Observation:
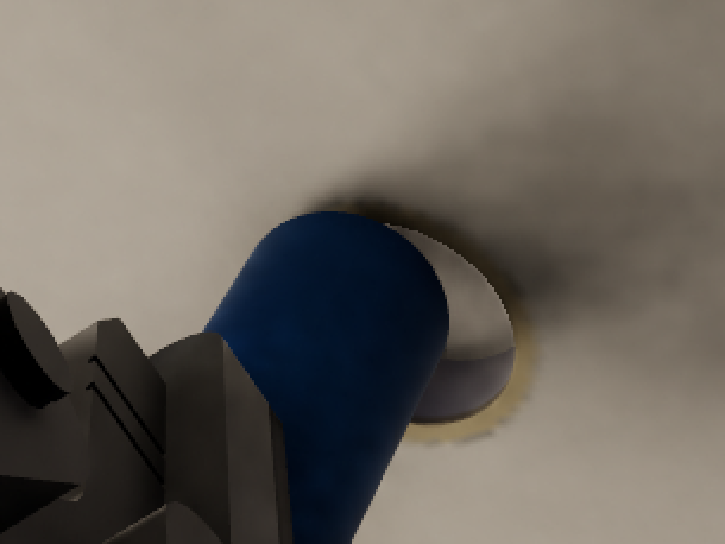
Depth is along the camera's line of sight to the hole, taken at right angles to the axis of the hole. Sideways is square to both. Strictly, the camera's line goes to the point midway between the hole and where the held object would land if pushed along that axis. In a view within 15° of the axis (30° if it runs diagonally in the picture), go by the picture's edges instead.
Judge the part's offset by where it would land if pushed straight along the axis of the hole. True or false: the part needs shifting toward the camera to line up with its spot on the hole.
False

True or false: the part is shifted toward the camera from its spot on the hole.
True

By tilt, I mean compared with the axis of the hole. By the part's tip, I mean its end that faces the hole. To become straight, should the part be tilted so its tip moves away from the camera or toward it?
It should be tilted so its tip moves toward the camera.

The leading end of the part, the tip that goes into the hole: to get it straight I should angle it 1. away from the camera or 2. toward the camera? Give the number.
2

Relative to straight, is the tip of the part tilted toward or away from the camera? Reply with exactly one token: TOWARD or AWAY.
AWAY

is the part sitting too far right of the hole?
no

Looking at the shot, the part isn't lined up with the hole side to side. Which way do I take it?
Right

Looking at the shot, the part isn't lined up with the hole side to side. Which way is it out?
Left
